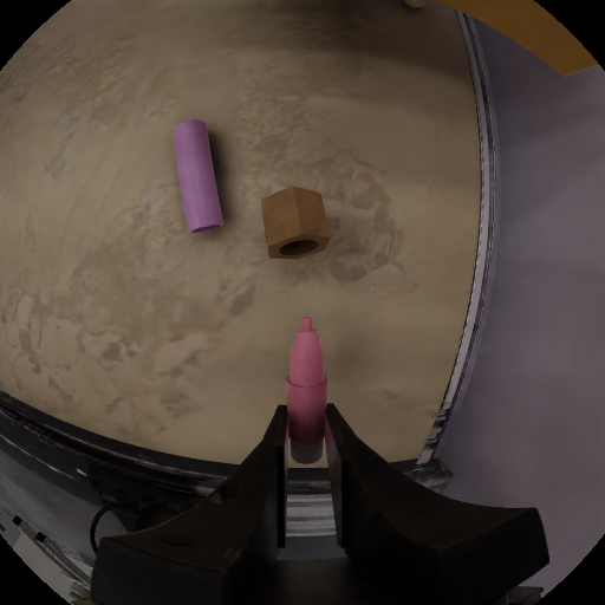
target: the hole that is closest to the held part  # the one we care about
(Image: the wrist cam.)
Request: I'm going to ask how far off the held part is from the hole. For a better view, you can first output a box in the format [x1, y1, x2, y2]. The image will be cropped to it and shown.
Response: [180, 180, 440, 440]
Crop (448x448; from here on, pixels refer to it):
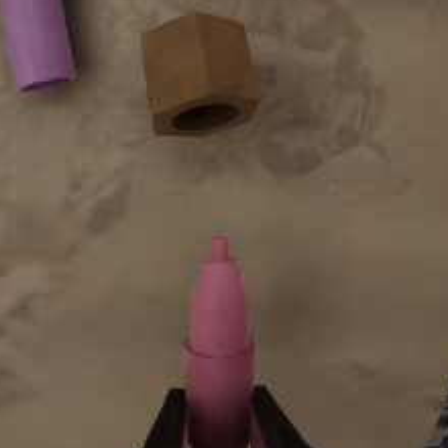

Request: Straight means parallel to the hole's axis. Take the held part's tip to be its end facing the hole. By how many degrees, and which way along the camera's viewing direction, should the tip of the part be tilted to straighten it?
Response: 15° away from the camera

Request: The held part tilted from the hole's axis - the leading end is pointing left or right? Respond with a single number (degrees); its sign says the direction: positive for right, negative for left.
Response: 10

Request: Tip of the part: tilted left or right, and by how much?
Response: Right by 10°

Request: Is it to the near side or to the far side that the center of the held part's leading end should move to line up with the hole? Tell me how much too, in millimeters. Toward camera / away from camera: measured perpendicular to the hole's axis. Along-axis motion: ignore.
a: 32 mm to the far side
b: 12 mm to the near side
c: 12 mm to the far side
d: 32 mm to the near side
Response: b

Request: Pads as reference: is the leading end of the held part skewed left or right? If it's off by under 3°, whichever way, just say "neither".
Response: neither

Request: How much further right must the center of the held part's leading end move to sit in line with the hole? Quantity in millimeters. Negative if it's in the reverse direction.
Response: 2

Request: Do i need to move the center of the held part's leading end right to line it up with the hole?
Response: yes

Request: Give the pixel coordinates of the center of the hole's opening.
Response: (205, 118)

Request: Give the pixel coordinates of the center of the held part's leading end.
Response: (219, 234)

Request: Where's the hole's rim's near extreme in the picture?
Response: (203, 105)

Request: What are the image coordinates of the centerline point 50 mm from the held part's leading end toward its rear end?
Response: (219, 401)

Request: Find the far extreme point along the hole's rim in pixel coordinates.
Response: (207, 129)

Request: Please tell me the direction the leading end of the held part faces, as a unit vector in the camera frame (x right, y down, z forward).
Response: [0.00, -0.99, -0.12]

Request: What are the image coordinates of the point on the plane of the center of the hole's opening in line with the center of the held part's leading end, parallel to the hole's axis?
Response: (201, 134)

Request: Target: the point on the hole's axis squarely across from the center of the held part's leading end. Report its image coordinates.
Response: (226, 227)
